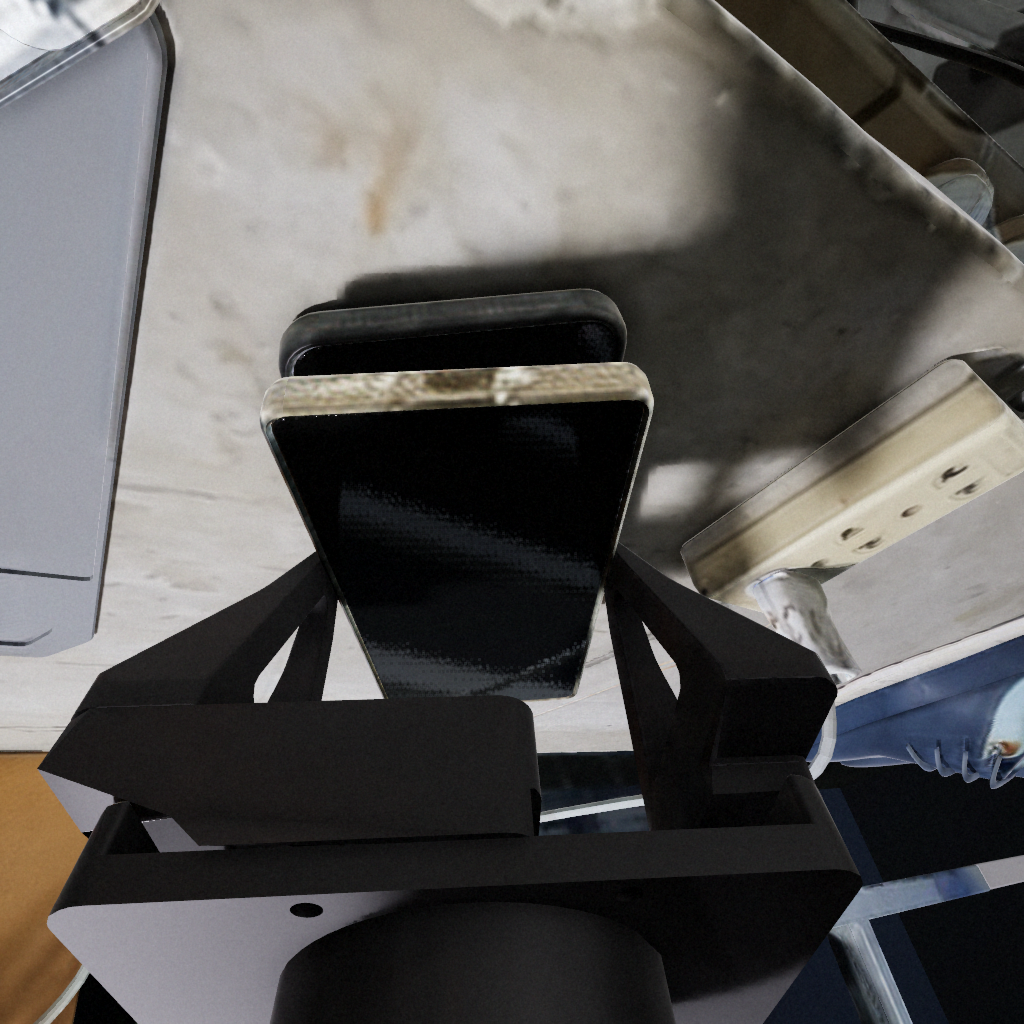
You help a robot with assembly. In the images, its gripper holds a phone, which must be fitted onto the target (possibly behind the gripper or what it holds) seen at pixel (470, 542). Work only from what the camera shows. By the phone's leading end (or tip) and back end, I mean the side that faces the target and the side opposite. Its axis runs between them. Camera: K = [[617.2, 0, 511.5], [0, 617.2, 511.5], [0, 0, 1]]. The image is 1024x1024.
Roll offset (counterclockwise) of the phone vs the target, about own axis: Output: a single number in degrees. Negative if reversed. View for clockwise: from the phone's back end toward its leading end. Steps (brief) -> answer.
Across its leading end, its midline runs from (348, 586) to (596, 570)
Matched to the target, that would run from (348, 585) to (596, 571)
So it's rolled about 1° counterclockwise
So: 1
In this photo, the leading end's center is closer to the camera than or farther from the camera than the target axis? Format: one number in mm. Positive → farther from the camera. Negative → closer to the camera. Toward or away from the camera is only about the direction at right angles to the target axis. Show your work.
Leading end at (474, 578), target at (470, 542)
Gap along the axis ≈ 16.6 mm
Pushed straight on, it lands at (466, 534)
Its miss has a component of 8.2 px closer to the camera
Scale that way ≈ 1.72 px/mm
Offset = 8.2 / 1.72 = 4.8 mm
So: -4.8
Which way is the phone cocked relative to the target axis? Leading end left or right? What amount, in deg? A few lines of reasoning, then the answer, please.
Leading end at (474, 578)
10 mm back along its center line: (475, 607)
If it were straight, that would be at (478, 607)
The difference has a component of 3.3 px left
At about 3.37 px/mm, that's 3.3 / 3.37 = 1.0 mm
Its back end leans asin(1.0 / 10) = 6° that way, so its leading end points right
So: 6° right
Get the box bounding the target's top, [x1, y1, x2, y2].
[265, 308, 636, 665]
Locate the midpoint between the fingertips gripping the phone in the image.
(472, 560)
